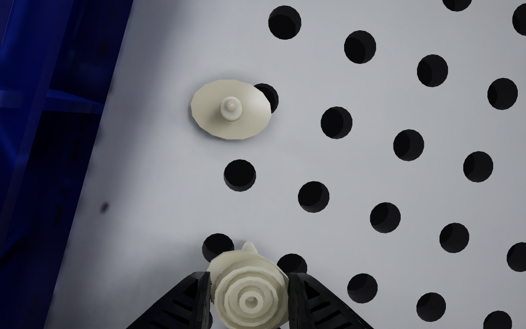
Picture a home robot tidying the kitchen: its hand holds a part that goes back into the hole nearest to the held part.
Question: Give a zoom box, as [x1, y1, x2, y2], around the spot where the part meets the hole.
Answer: [180, 169, 340, 329]
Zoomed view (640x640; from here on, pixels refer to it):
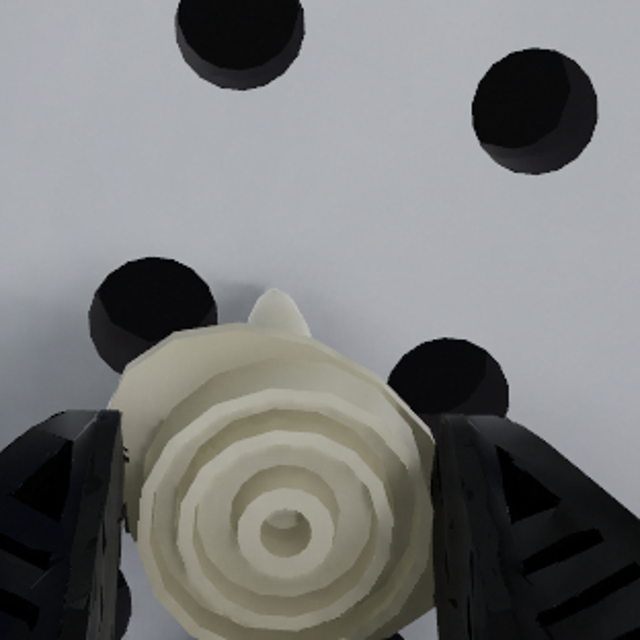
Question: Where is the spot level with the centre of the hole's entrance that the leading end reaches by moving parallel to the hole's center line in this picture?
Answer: (272, 278)
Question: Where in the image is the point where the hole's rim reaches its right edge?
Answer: (218, 318)
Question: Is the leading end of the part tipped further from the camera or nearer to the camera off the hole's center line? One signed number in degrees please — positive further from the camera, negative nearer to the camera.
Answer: -5
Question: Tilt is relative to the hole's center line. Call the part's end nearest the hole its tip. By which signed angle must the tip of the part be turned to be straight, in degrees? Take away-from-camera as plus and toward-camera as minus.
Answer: +5°
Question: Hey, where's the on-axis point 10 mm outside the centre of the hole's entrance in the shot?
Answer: (149, 359)
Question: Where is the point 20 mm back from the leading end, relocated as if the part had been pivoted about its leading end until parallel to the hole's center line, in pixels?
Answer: (284, 367)
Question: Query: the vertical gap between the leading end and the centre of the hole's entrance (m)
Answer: 0.002 m
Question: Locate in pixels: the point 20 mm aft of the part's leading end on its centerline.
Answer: (278, 394)
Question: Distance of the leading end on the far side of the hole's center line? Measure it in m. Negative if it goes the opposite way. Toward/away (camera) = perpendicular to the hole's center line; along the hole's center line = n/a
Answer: -0.003
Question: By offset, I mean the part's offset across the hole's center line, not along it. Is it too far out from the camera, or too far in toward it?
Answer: Too far in toward the camera, 3 mm.
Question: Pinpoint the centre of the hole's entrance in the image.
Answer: (153, 320)
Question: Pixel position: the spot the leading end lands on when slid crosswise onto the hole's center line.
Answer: (152, 328)
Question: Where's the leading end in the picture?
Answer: (273, 287)
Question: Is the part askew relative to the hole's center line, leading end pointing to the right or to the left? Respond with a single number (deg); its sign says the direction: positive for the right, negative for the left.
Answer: 1
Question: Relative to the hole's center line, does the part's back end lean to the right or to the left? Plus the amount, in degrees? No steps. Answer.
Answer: Left, 1 degree
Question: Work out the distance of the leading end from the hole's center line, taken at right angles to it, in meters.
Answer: 0.010 m
